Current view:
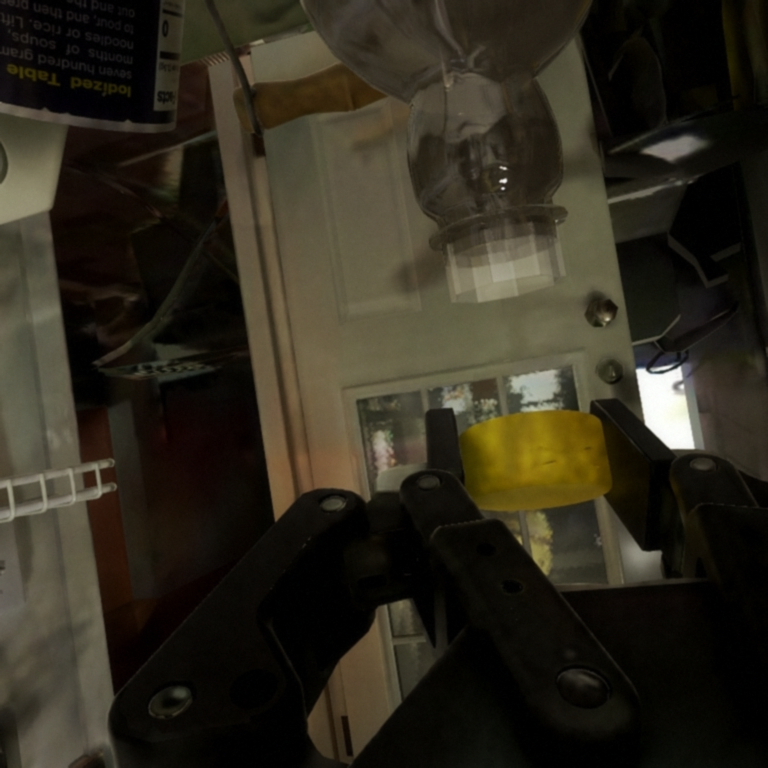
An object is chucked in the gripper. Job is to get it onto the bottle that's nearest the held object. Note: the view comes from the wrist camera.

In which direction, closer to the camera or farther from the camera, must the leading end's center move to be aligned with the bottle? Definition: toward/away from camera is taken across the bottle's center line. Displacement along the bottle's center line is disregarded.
Farther
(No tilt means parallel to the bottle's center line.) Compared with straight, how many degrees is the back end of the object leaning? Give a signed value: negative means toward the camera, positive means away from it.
-19°
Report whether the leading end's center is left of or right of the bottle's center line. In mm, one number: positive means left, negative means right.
0.6
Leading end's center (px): (528, 432)
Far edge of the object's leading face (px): (531, 449)
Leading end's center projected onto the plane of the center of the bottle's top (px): (504, 289)
